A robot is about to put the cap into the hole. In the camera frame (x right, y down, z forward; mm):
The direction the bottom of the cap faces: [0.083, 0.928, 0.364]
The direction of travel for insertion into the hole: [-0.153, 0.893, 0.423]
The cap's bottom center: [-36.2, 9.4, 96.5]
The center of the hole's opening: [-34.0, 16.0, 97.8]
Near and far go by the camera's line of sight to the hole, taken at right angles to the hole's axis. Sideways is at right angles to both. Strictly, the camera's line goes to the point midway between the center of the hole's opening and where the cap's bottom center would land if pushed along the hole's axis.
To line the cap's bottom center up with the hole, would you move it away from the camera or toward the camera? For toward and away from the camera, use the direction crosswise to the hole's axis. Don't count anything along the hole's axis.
toward
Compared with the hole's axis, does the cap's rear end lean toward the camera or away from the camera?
away
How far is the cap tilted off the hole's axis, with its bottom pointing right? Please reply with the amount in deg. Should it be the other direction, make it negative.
12
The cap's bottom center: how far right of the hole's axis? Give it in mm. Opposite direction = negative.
-2.5
